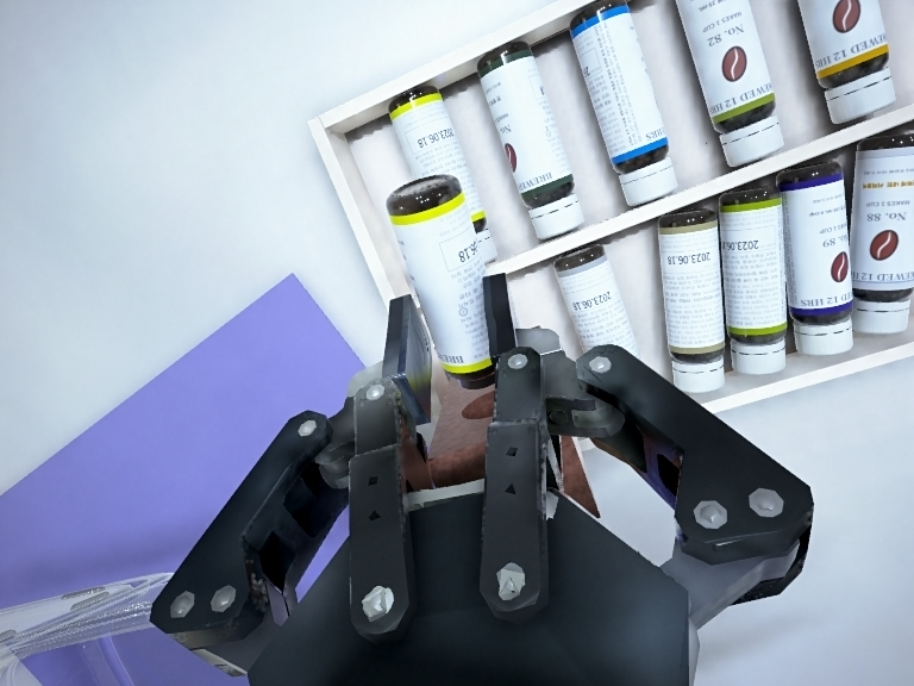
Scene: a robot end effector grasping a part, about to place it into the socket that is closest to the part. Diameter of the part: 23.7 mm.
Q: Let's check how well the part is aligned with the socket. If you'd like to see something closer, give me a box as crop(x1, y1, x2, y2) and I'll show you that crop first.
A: crop(300, 190, 660, 550)
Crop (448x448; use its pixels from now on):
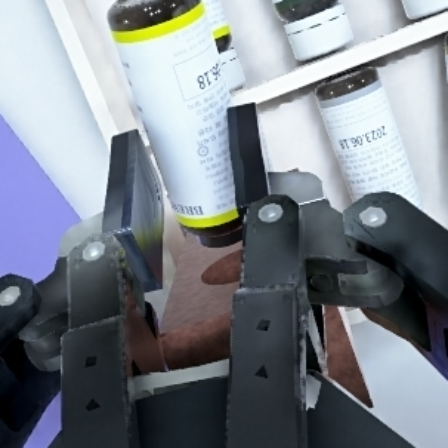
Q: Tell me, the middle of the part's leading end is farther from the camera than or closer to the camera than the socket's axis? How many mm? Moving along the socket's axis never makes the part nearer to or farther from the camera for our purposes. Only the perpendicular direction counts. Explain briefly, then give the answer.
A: Leading end at [225, 231], socket at [245, 262]
Gap along the axis ≈ 8.7 mm
Pushed straight in, it lands at [236, 258]
Its miss has a component of 6.5 px farther from the camera
Scale that way ≈ 1.1 px/mm
Offset = 6.5 / 1.1 = 5.9 mm
=> 5.9 mm farther
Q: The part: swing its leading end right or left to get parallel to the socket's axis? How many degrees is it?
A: 3° right
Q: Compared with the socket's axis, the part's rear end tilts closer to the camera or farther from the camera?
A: closer
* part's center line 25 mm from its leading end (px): [200, 153]
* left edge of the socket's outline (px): [200, 279]
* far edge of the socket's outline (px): [240, 249]
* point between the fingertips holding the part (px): [196, 146]
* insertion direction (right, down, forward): [0.35, 0.91, 0.20]
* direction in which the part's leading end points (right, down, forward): [0.28, 0.84, 0.46]
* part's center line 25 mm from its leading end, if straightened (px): [193, 148]
